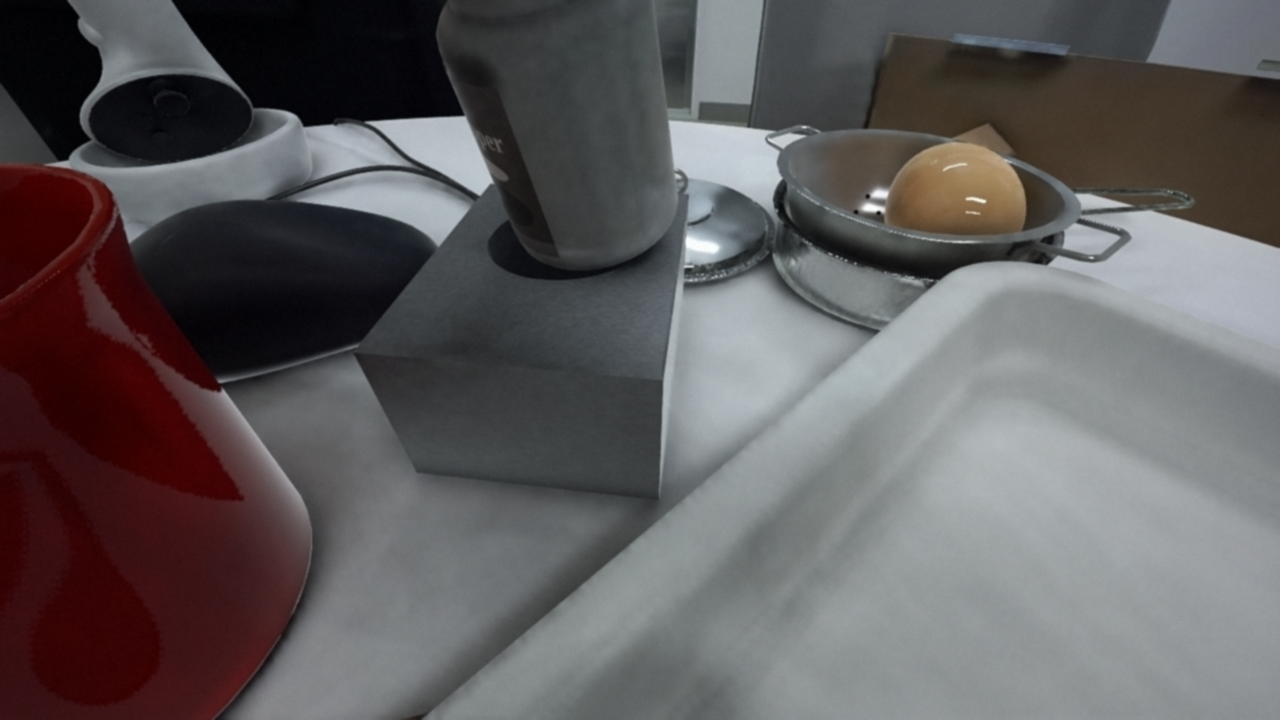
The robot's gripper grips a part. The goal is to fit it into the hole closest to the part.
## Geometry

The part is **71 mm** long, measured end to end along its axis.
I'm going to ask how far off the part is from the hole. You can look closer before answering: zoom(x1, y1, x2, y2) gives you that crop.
zoom(310, 0, 800, 490)
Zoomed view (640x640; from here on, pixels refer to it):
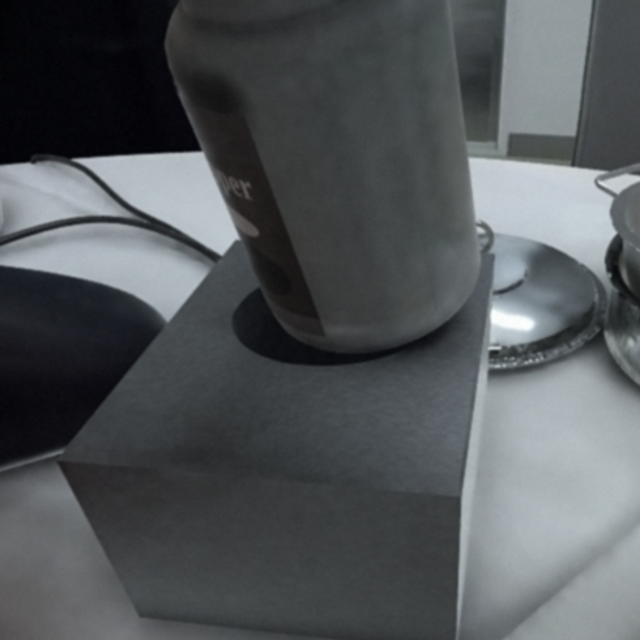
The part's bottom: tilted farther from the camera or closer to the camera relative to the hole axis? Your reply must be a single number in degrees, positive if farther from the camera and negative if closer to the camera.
13
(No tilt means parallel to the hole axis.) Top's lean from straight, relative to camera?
13° toward the camera.
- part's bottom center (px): [376, 282]
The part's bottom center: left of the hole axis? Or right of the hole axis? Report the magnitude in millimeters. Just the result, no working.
right, 8.2 mm
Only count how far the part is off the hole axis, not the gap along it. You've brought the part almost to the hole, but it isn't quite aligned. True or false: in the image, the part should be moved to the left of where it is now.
True
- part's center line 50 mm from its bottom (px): [307, 15]
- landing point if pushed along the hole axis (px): [378, 307]
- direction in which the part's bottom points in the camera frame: [0.13, 0.53, 0.84]
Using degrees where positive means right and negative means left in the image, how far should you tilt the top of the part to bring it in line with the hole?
9°
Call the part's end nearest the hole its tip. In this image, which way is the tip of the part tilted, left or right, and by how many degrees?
Right, 9 degrees
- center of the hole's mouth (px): [339, 308]
